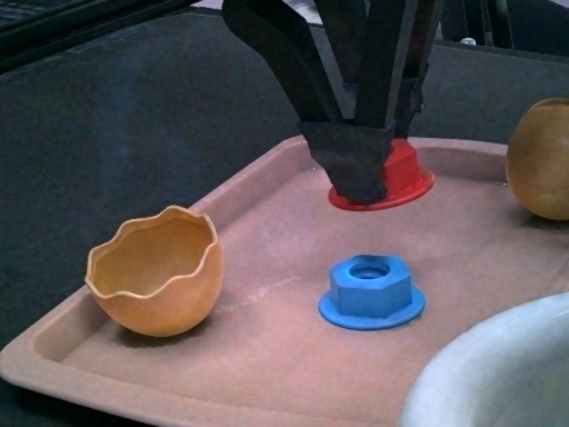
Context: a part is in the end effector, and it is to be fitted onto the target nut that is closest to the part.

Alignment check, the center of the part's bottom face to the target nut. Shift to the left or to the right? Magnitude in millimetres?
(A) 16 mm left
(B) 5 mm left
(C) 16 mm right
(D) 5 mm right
B

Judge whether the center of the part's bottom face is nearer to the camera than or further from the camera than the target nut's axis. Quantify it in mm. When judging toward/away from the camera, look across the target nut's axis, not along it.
12 mm further

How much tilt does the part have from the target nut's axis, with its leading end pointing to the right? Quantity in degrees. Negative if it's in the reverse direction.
7

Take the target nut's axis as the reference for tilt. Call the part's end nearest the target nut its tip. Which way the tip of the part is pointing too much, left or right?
It points too much to the right.
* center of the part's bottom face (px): x=381, y=190
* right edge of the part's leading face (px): x=435, y=181
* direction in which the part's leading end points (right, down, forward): [0.20, 0.91, 0.36]
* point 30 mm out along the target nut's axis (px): x=364, y=182
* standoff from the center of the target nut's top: 22 mm
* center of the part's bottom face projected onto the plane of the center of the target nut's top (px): x=385, y=253
